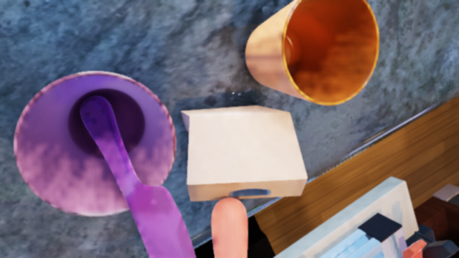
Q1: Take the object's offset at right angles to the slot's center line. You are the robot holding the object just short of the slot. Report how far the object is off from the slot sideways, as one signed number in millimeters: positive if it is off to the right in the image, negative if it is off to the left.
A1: -14 mm
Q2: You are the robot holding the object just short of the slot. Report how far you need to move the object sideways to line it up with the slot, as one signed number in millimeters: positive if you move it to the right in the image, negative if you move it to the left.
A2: +14 mm
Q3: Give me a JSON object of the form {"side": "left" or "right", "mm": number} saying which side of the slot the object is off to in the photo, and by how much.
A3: {"side": "left", "mm": 14}
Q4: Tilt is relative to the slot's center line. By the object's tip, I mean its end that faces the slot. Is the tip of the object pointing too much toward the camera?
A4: No
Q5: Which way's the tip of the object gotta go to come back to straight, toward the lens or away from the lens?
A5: Toward
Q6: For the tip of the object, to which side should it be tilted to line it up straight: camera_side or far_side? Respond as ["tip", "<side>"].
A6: ["tip", "camera_side"]
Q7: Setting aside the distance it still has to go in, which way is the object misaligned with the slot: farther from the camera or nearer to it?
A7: Farther
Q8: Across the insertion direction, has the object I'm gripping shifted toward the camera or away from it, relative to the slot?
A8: It has shifted away from the camera.
